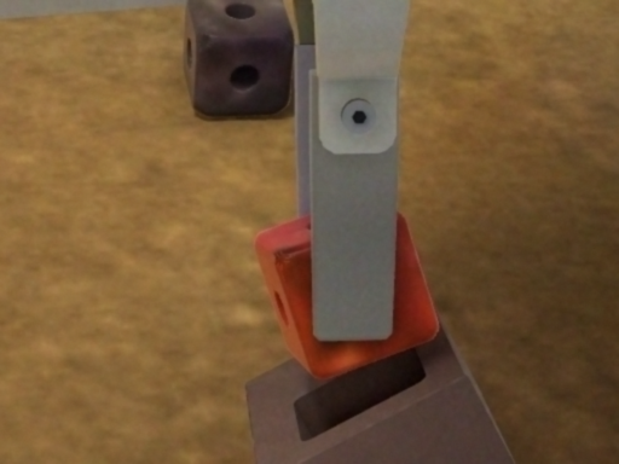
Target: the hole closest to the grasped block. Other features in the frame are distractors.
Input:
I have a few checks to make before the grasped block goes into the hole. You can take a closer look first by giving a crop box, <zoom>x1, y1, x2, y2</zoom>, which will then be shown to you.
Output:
<zoom>220, 174, 510, 464</zoom>
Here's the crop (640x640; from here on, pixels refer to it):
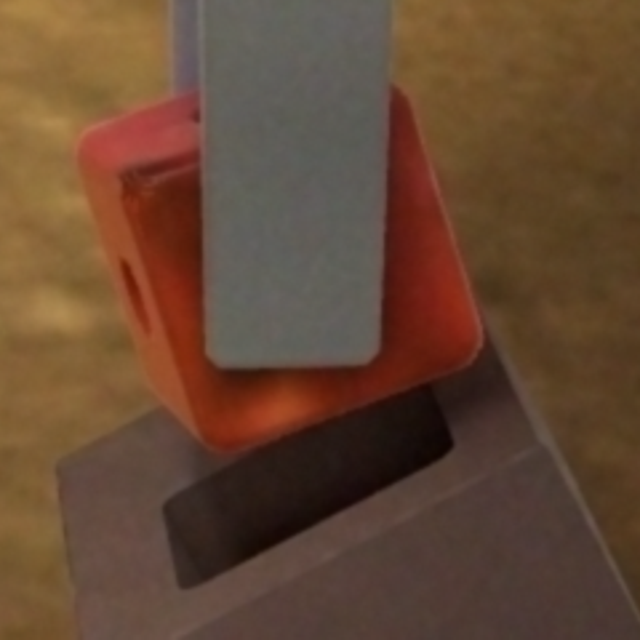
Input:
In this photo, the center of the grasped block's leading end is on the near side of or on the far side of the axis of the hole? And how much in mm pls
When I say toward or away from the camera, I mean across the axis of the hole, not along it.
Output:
far side, 2 mm
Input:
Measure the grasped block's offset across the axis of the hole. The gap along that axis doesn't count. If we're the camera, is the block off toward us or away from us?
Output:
away from us
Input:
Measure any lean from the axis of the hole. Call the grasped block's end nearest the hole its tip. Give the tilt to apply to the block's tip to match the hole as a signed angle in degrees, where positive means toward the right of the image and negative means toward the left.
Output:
+10°
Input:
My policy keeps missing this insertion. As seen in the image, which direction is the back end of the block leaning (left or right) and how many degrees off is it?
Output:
Right, 10 degrees
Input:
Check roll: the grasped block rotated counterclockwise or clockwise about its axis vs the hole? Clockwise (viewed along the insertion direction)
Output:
counterclockwise
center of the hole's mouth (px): [304, 476]
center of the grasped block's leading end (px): [320, 382]
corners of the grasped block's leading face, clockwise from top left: [155, 401], [417, 304], [493, 362], [216, 466]
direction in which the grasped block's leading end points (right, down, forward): [0.30, 0.93, 0.22]
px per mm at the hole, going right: 8.8
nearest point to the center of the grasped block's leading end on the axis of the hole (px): [271, 415]
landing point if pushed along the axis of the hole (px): [353, 443]
